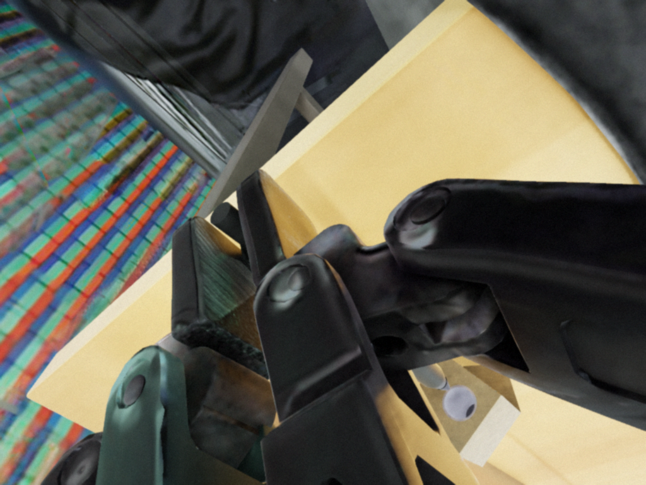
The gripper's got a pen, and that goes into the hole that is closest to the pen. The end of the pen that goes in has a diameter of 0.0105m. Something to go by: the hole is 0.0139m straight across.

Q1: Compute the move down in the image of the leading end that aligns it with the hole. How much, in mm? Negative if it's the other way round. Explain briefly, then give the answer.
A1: Leading end at (447, 387), hole at (459, 402)
Gap along the axis ≈ 9.9 mm
Pushed straight in, it lands at (455, 393)
Its miss has a component of 9.6 px up in the image
Scale that way ≈ 2.3 px/mm
Offset = 9.6 / 2.3 = 4.2 mm
Answer: 4.2
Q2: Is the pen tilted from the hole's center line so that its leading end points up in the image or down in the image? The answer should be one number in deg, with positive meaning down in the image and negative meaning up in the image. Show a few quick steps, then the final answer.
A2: Leading end at (447, 387)
50 mm back along its center line: (397, 349)
If it were straight, that would be at (397, 351)
The difference has a component of 2.1 px up in the image
At about 2.66 px/mm, that's 2.1 / 2.66 = 0.8 mm
Its tail end leans asin(0.8 / 50) = 1° that way, so its leading end points down in the image
Answer: 1
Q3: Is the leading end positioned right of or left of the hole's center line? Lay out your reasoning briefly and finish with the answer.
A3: Leading end at (447, 387), hole at (459, 402)
Gap along the axis ≈ 9.9 mm
Pushed straight in, it lands at (455, 393)
Its miss has a component of 2.0 px left
Scale that way ≈ 2.18 px/mm
Offset = 2.0 / 2.18 = 0.9 mm
Answer: Left
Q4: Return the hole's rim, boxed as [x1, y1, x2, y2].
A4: [444, 386, 474, 419]
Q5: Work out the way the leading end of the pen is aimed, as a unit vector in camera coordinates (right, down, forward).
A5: [0.56, 0.50, 0.66]
